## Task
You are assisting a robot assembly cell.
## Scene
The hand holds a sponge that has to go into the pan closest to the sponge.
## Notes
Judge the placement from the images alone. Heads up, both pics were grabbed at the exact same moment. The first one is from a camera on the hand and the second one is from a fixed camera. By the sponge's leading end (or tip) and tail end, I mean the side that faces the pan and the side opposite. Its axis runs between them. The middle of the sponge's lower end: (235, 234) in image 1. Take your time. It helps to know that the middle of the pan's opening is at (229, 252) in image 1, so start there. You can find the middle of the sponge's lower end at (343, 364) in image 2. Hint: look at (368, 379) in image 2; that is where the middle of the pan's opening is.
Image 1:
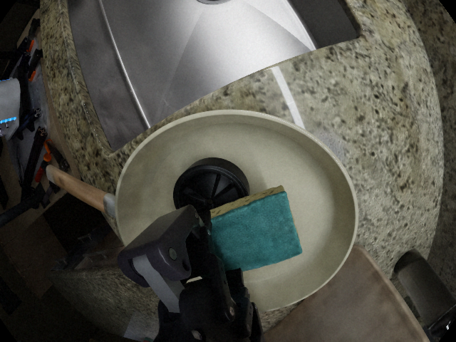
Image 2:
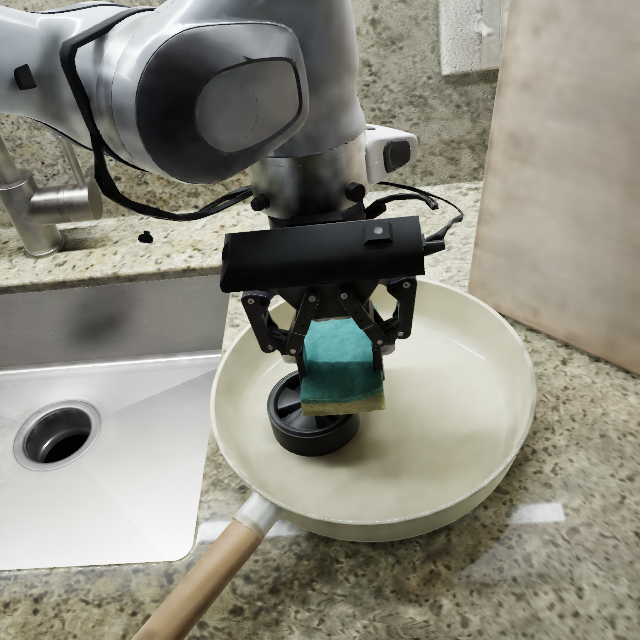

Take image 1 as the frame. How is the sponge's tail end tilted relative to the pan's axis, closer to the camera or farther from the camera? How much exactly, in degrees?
0°

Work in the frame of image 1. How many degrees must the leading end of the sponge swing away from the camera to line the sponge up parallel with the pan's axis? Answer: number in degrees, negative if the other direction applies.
0

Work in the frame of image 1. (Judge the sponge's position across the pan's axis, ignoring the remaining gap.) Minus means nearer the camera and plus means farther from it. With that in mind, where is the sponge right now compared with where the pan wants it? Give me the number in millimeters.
-28.2 mm

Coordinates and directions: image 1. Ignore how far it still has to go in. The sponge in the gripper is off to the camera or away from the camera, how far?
To the camera, 28.2 mm.

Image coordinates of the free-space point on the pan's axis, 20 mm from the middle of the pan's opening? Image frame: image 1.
(227, 265)

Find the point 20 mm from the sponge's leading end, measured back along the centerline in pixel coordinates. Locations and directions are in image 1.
(233, 247)

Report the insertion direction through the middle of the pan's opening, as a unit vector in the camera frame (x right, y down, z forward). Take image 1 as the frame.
[0.12, -0.32, 0.94]

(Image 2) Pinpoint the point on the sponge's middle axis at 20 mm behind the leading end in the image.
(340, 349)

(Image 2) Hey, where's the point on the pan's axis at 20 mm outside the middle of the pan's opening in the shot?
(367, 363)

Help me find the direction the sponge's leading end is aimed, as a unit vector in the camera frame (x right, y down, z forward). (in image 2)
[0.13, 0.72, 0.68]

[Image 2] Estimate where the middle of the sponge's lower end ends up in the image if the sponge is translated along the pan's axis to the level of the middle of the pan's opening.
(343, 366)

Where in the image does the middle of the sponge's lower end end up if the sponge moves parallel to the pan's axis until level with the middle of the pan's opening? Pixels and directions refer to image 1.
(235, 232)

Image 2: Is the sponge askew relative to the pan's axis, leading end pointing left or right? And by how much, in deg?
0°
